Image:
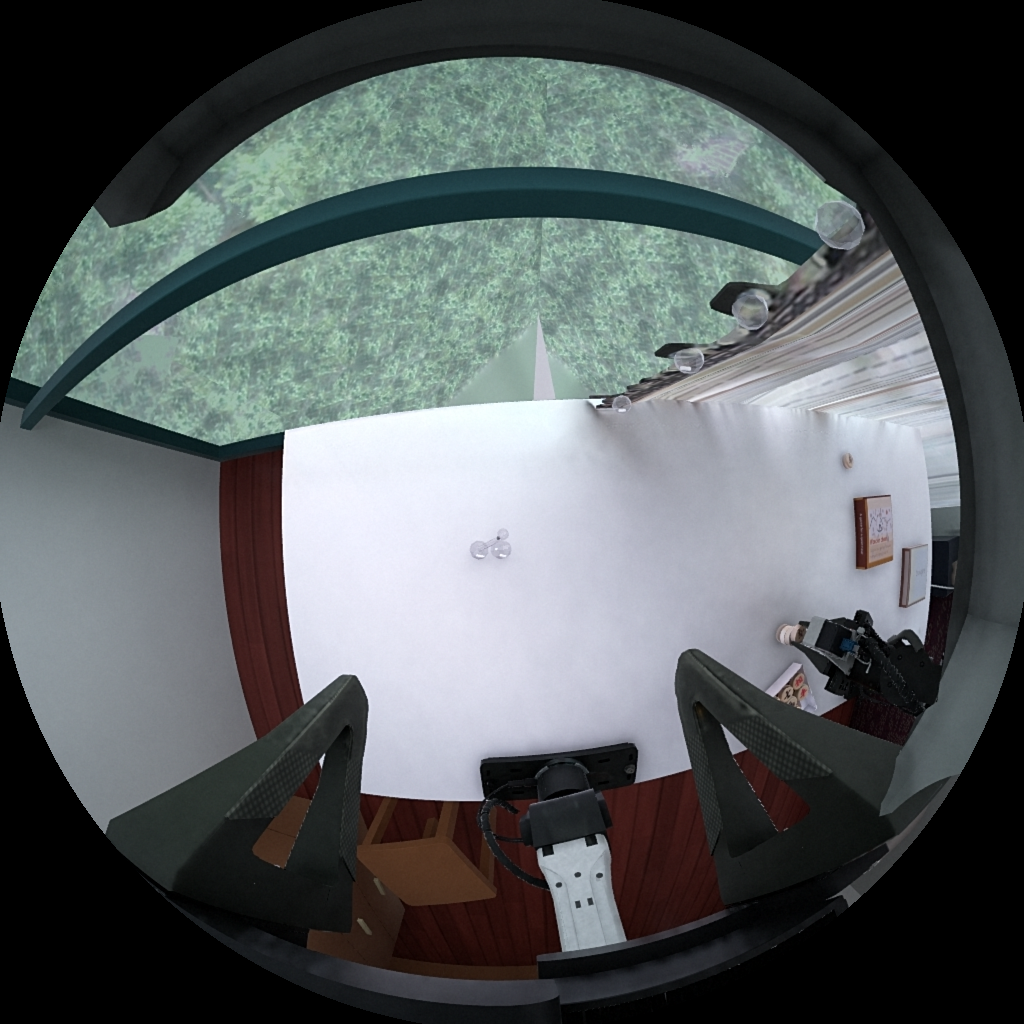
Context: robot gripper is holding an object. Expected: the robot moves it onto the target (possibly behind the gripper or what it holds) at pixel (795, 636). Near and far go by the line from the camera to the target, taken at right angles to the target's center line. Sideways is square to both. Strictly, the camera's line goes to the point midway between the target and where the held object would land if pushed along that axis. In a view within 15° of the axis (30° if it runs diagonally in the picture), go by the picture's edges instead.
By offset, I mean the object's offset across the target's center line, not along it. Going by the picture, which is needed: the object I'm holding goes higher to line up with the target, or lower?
lower
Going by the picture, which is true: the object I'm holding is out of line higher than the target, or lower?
higher
